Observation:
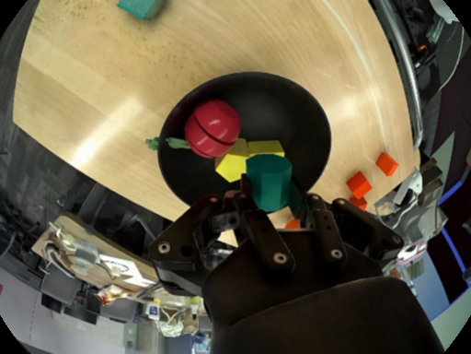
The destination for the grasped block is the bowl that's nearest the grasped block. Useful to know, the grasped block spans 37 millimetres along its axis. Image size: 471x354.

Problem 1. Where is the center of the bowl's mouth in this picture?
(248, 164)
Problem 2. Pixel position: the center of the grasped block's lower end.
(264, 171)
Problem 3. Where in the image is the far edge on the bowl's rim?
(263, 213)
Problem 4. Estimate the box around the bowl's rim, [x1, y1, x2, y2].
[160, 75, 328, 216]
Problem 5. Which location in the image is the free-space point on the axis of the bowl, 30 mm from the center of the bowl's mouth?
(254, 186)
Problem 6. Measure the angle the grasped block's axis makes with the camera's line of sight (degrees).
29°
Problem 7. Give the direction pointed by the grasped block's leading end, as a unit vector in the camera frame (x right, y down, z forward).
[-0.01, -0.49, 0.87]
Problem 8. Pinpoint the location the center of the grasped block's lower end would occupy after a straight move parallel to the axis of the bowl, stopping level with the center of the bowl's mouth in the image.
(263, 168)
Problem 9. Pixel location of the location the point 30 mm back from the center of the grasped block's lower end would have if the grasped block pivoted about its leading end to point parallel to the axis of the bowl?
(271, 194)
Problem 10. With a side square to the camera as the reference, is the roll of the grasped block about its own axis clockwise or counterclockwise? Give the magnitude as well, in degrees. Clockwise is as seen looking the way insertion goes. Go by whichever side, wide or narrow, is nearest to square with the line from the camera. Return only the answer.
clockwise, 17°
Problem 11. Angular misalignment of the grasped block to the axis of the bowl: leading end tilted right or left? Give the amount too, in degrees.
right, 1°
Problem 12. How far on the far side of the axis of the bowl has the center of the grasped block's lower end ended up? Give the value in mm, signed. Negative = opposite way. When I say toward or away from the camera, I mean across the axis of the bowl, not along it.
9.9
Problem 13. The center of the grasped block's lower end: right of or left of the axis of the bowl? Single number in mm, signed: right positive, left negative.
12.3
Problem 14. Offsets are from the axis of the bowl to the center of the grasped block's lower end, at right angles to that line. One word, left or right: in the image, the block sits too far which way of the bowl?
right
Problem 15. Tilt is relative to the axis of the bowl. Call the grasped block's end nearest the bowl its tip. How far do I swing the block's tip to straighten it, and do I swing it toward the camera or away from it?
13°, toward the camera
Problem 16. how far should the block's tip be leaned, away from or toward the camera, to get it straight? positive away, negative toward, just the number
-13°
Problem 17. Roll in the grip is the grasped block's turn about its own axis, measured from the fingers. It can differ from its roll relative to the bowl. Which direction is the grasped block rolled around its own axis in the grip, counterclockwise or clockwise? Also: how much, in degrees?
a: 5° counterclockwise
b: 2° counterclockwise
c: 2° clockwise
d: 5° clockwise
a
